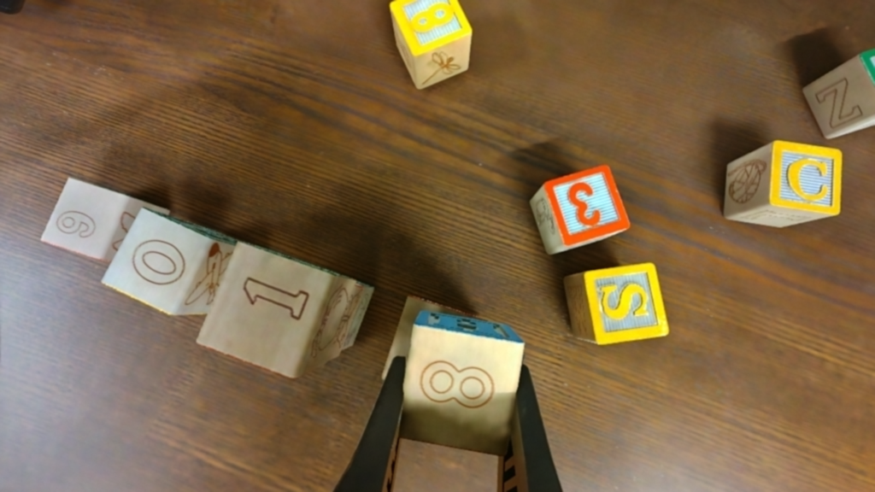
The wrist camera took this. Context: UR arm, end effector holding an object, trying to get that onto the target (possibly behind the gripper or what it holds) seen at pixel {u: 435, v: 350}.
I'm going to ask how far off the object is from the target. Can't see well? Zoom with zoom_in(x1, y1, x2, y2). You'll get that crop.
zoom_in(300, 212, 580, 492)
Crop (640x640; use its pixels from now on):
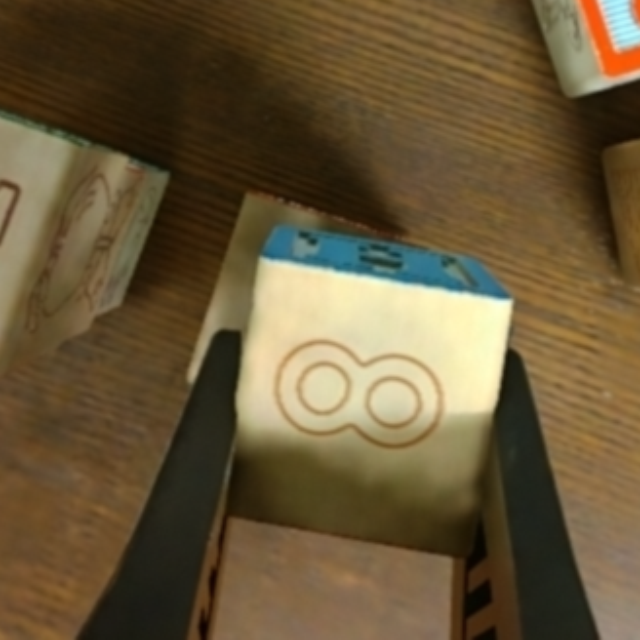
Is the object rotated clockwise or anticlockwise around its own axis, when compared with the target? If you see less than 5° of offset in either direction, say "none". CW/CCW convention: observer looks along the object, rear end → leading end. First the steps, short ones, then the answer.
Across its leading end, its midline runs from (260, 325) to (460, 360)
Matched to the target, that would run from (263, 311) to (456, 374)
So it's rolled about 8° anticlockwise
Answer: Anticlockwise
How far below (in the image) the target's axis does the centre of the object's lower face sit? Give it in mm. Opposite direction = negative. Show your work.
Leading end at (359, 343), target at (308, 316)
Gap along the axis ≈ 3.0 mm
Pushed straight on, it lands at (359, 340)
Its miss has a component of 24.0 px toward the bottom of the picture
Scale that way ≈ 6.91 px/mm
Offset = 24.0 / 6.91 = 3.5 mm
Answer: 3.5
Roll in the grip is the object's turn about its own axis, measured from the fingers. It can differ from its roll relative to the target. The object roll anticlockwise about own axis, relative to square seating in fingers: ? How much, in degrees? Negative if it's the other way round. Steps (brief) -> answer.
Across its leading end, its midline runs from (260, 325) to (460, 360)
Square in the fingers, that would run from (259, 334) to (461, 351)
So it's rolled about 5° clockwise
Answer: -5
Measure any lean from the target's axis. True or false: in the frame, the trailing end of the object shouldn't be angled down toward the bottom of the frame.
True
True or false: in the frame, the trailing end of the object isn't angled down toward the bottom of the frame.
False
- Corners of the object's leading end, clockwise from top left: (277, 224), (476, 258), (443, 463), (243, 427)
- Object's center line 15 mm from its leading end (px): (362, 371)
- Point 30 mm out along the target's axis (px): (303, 344)
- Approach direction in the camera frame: [0.02, 0.14, 0.99]
